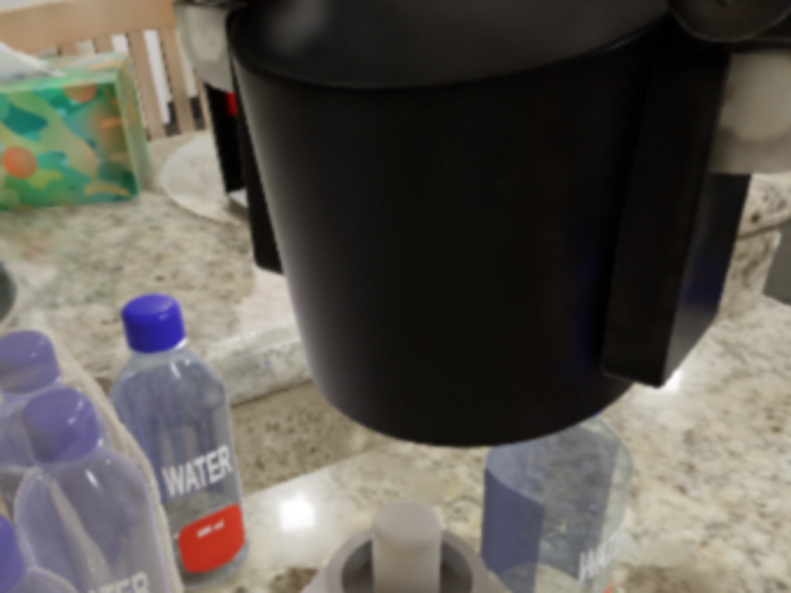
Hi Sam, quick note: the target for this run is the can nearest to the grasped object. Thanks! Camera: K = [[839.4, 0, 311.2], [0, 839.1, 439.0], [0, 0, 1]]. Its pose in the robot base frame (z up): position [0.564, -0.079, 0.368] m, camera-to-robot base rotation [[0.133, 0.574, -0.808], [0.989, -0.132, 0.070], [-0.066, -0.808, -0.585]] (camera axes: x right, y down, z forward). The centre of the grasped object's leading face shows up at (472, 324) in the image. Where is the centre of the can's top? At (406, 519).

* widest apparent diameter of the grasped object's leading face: 354 px
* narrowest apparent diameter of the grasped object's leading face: 219 px
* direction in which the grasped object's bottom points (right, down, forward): [0.18, 0.69, 0.70]
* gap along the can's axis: 36 mm
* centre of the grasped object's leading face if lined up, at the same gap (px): (406, 335)
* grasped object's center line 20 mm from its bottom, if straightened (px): (479, 194)
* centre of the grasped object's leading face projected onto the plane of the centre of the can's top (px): (463, 508)
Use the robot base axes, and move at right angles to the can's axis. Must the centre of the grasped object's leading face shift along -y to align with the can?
yes
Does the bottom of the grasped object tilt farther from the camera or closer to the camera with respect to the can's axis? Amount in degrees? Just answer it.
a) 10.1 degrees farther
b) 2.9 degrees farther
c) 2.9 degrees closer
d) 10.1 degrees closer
a
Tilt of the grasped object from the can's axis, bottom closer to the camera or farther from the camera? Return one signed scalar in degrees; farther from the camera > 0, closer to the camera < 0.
10.1
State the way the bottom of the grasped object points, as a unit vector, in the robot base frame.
[-0.14, 0.14, -0.98]
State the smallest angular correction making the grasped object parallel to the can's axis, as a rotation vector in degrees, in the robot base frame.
[-8, -8, 0]
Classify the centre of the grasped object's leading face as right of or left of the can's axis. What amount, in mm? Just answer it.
10 mm right
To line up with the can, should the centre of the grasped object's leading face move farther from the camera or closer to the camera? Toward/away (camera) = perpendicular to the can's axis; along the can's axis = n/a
closer
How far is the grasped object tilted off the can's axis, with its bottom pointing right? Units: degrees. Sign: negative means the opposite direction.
5.4
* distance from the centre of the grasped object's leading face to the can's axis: 10 mm
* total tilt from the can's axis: 11.5 degrees
